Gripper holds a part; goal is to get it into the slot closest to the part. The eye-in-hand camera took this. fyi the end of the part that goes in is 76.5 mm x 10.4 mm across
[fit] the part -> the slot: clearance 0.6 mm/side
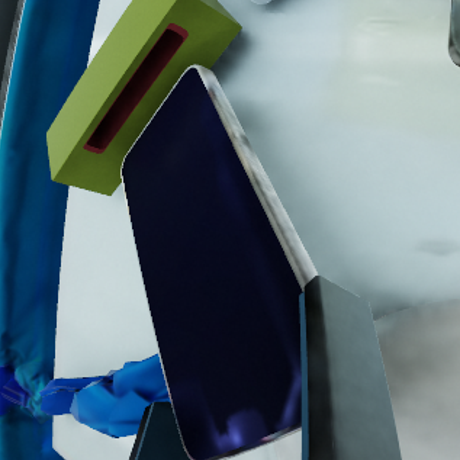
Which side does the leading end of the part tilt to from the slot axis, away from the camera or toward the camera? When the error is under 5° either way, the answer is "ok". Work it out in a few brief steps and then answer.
If it were straight, the part would be seen about 42° from end-on
It's seen about 40° from end-on
Its tail end leans 42 - 40 = 2° toward the camera, so its leading end points away from the camera
=> ok
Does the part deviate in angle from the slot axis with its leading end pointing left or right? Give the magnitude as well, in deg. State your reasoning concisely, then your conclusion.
Leading end at (161, 117)
50 mm back along its center line: (183, 189)
If it were straight, that would be at (193, 187)
The difference has a component of 9.5 px left
At about 2.32 px/mm, that's 9.5 / 2.32 = 4.1 mm
Its tail end leans asin(4.1 / 50) = 5° that way, so its leading end points right
=> 5° right
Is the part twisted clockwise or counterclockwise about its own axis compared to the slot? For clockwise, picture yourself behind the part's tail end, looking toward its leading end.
Counterclockwise
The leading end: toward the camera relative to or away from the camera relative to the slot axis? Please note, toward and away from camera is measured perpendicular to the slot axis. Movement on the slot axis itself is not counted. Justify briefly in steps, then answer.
Leading end at (161, 117), slot at (132, 93)
Gap along the axis ≈ 8.1 mm
Pushed straight in, it lands at (156, 107)
Its miss has a component of 22.4 px away from the camera
Scale that way ≈ 1.51 px/mm
Offset = 22.4 / 1.51 = 14.8 mm
=> Away
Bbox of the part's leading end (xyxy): [122, 63, 204, 163]
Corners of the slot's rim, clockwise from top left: (167, 27), (186, 37), (103, 150), (85, 144)
